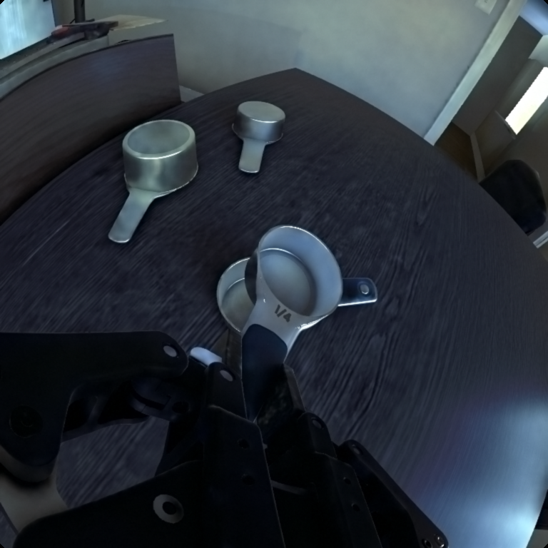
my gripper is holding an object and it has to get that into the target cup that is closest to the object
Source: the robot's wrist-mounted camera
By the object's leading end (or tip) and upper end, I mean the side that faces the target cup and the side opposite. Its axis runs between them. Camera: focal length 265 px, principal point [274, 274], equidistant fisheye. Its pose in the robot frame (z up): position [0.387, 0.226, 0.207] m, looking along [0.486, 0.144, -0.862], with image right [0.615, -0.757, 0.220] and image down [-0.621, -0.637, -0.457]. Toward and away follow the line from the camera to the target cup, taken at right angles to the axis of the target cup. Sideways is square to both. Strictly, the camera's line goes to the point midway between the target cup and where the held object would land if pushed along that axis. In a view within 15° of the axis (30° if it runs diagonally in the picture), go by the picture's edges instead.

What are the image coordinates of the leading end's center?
[282, 285]

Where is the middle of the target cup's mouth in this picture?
[261, 294]

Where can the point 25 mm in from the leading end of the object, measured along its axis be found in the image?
[304, 268]

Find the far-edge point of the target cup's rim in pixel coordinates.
[278, 263]

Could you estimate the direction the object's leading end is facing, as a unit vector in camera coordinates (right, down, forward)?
[-0.49, 0.41, 0.77]

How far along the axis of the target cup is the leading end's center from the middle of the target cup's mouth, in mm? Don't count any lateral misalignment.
28 mm

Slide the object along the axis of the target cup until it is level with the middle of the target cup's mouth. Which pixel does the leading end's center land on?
[273, 300]

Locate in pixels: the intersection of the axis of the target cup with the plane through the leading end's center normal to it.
[268, 277]

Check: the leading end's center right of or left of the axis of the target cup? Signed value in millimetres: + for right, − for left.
10

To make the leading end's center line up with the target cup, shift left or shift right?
left

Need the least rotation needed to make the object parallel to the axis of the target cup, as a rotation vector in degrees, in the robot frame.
[-13, -11, 0]

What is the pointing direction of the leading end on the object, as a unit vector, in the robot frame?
[-0.18, 0.22, -0.96]

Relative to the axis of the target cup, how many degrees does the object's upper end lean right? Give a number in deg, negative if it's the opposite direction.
14.9

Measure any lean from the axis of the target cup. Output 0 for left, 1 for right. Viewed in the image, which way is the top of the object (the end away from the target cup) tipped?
1

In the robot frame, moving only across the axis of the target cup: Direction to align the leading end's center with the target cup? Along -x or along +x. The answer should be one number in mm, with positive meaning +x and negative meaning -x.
-2

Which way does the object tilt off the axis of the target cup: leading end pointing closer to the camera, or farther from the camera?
closer

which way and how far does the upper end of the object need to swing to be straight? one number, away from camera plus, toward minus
-7.3°

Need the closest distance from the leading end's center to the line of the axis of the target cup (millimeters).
10 mm
